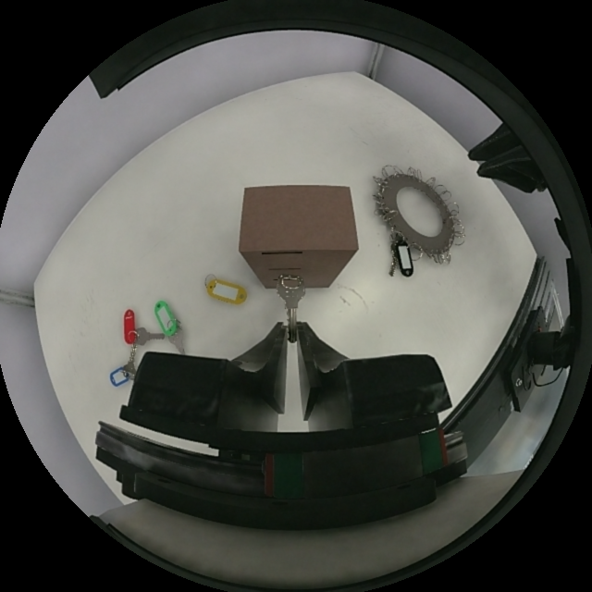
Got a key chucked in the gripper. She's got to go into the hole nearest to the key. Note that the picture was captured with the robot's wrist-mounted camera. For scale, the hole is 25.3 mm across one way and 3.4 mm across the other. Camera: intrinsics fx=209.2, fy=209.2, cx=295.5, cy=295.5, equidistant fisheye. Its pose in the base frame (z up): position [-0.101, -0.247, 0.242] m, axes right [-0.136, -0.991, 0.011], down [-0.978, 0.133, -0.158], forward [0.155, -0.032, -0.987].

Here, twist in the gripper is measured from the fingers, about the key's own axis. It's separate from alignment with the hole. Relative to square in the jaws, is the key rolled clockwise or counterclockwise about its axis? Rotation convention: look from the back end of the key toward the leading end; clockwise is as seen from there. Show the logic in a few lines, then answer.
Across its leading end, its midline runs from (279, 273) to (301, 276)
Square in the fingers, that would run from (278, 275) to (303, 274)
So it's rolled about 27° clockwise
Final answer: Clockwise
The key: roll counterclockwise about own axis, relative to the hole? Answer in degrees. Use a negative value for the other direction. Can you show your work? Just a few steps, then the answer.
Across its leading end, its midline runs from (279, 273) to (301, 276)
Matched to the hole, that would run from (278, 275) to (303, 274)
So it's rolled about 27° clockwise
Final answer: -27
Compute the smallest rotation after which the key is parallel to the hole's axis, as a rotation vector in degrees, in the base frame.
[0, 1, 0]
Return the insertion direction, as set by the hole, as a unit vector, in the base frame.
[0.99, -0.12, 0.00]
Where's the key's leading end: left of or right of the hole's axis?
Right
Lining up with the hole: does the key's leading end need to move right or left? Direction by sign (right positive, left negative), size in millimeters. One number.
-5.0
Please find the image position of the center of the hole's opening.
(284, 269)
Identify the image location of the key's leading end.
(291, 275)
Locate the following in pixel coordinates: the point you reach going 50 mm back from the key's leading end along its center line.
(291, 341)
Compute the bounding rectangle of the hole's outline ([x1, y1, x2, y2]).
[267, 268, 301, 270]
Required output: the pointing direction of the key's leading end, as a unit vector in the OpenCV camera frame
[-0.01, -0.99, 0.15]
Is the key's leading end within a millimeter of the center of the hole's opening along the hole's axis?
No
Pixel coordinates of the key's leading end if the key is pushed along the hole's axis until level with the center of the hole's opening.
(290, 268)
